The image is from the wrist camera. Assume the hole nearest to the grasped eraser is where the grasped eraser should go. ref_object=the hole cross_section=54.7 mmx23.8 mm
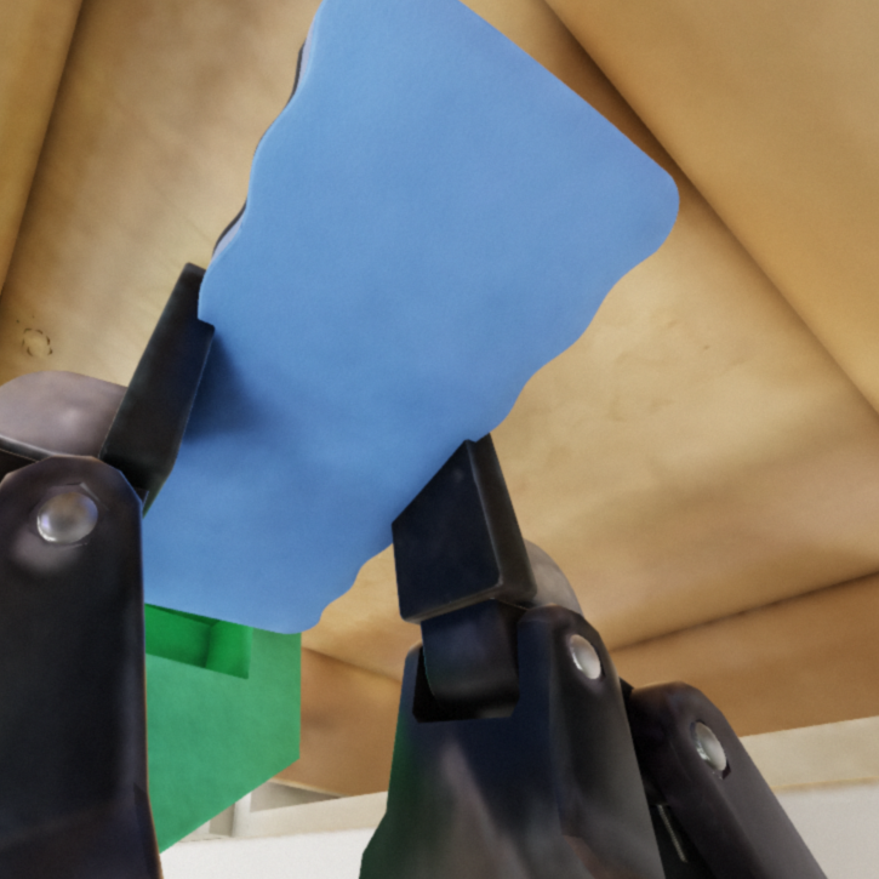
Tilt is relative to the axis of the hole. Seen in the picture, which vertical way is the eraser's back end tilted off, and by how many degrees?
Up, 10°
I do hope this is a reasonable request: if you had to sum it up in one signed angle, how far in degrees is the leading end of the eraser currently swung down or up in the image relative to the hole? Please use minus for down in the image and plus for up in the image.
-10°
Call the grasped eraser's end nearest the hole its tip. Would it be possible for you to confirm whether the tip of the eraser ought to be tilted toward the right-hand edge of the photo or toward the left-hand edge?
It ought to be tilted toward the left-hand edge.
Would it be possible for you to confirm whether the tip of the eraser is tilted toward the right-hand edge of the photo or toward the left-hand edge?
It is tilted toward the right-hand edge.
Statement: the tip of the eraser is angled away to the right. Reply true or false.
true
